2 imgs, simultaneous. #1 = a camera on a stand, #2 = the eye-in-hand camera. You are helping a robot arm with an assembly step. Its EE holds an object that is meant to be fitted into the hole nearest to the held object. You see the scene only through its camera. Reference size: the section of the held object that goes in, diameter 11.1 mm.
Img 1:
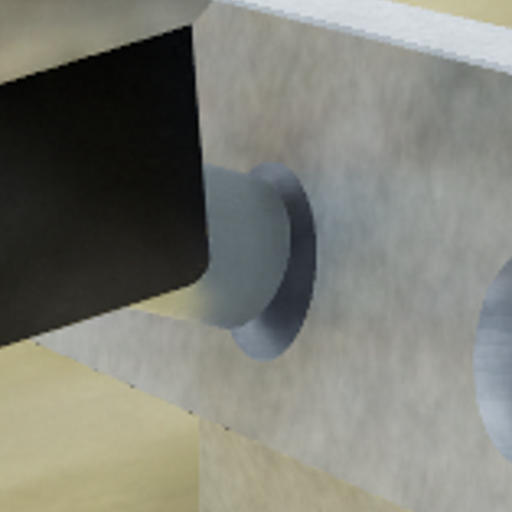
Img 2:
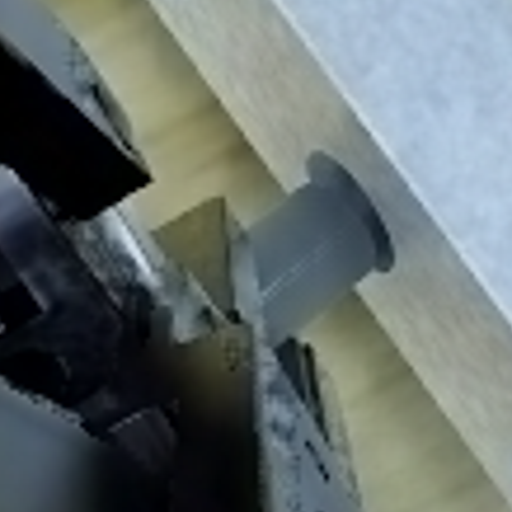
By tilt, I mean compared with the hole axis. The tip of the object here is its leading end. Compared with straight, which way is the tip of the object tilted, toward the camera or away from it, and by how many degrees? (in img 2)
Away from the camera, 10°
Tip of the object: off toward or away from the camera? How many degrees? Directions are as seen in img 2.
Away, 10°
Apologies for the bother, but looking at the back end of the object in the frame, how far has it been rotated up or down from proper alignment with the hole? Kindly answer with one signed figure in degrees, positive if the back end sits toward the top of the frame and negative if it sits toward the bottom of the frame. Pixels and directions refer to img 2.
-5°
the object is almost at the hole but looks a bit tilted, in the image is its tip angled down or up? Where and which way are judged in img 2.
its tip is angled up.
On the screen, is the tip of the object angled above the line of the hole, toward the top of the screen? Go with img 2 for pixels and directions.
Yes
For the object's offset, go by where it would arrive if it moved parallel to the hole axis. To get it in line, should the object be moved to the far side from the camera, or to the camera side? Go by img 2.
To the far side from the camera, 0.6 mm.
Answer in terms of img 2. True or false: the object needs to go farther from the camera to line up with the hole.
True
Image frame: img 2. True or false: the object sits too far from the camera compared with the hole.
False
